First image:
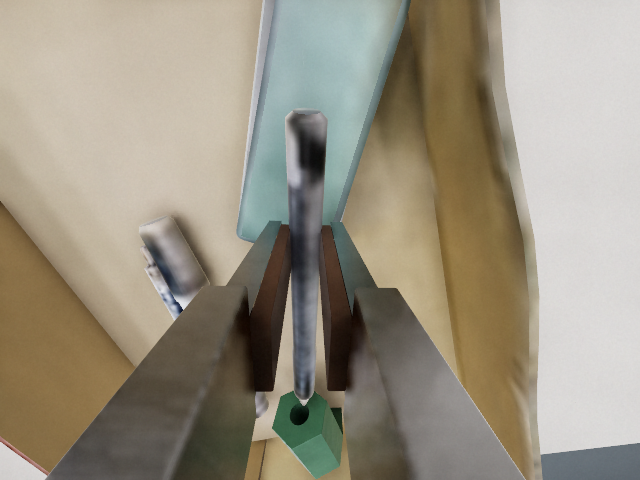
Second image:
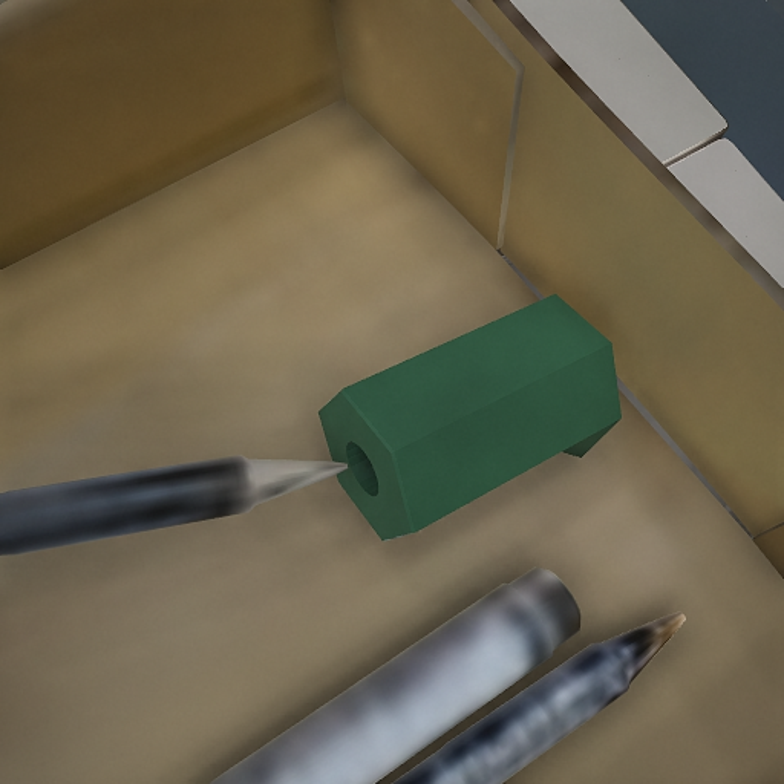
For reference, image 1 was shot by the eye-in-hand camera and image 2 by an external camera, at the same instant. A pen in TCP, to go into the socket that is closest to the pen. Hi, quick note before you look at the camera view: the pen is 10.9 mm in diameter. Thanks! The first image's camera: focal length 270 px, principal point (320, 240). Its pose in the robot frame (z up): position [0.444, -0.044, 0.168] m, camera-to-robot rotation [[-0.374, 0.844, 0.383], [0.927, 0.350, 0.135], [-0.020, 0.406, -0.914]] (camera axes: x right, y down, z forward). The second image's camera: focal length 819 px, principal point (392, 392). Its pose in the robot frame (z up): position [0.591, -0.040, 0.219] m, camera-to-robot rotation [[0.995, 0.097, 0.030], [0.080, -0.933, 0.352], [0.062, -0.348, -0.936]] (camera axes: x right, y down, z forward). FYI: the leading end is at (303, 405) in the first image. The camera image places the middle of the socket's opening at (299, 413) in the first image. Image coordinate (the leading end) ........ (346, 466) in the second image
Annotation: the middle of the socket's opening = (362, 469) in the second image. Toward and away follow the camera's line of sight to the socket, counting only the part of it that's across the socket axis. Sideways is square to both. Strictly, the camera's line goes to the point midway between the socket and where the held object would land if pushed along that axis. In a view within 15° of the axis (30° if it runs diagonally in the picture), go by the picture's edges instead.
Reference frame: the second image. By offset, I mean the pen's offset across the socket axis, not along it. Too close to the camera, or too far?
Too far.
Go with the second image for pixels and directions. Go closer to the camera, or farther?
Closer.
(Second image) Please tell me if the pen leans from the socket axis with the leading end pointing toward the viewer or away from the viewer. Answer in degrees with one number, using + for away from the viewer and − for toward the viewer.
-1
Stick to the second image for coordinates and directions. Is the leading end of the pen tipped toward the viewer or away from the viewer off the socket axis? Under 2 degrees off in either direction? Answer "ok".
ok
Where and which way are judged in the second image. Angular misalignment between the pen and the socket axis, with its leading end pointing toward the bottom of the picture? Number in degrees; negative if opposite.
16
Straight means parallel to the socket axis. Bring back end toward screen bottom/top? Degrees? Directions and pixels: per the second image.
Toward screen bottom, 16°
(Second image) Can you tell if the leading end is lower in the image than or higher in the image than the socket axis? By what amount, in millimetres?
higher, 1.9 mm
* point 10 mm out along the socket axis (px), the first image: (294, 406)
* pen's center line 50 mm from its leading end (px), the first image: (304, 361)
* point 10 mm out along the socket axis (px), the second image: (317, 491)
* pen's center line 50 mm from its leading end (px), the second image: (77, 511)
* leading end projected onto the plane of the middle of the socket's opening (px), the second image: (350, 464)
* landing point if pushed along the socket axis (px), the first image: (304, 405)
